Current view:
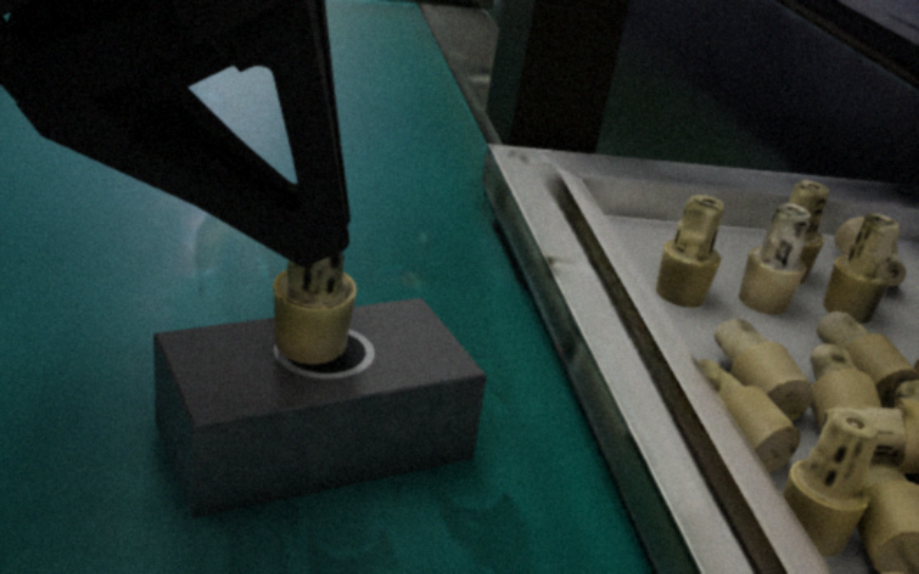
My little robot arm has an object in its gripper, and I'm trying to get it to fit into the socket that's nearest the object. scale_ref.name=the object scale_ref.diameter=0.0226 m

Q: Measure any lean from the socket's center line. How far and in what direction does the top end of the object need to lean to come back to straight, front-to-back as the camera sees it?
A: 5° away from the camera
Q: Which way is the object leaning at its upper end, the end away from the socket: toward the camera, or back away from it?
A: Toward the camera
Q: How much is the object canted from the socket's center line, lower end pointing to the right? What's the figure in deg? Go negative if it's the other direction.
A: 0
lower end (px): [310, 342]
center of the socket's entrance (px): [324, 350]
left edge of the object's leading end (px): [274, 340]
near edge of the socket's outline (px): [323, 373]
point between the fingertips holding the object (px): [327, 243]
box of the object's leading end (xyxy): [274, 321, 346, 364]
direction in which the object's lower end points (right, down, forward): [-0.14, 0.82, 0.55]
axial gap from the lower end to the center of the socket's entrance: 2.2 mm
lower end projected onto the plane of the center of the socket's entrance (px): [310, 349]
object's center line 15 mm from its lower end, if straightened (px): [314, 296]
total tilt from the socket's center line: 5 degrees
